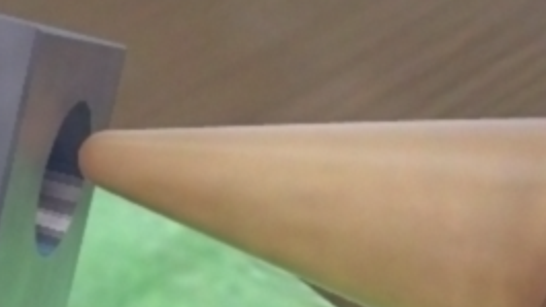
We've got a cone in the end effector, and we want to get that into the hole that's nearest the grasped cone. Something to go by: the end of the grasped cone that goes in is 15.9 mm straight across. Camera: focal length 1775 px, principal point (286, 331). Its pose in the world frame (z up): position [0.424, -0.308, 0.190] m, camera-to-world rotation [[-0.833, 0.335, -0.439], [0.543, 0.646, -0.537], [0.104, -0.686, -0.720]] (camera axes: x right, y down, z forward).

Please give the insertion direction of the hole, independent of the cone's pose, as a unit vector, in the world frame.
[0.67, -0.75, 0.00]
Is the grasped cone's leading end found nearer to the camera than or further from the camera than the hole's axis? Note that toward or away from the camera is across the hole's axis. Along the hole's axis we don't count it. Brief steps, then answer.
Leading end at (79, 154), hole at (64, 179)
Gap along the axis ≈ 1.4 mm
Pushed straight in, it lands at (67, 151)
Its miss has a component of 3.4 px nearer to the camera
Scale that way ≈ 2.23 px/mm
Offset = 3.4 / 2.23 = 1.5 mm
=> Nearer
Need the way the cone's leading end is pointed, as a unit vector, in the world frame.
[0.68, -0.73, -0.05]
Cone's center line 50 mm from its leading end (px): (519, 243)
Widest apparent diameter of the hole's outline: 161 px
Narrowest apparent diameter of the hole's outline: 40 px
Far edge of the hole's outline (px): (83, 183)
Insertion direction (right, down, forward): [-0.96, -0.26, 0.11]
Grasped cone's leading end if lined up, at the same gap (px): (75, 182)
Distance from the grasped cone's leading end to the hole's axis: 3.5 mm
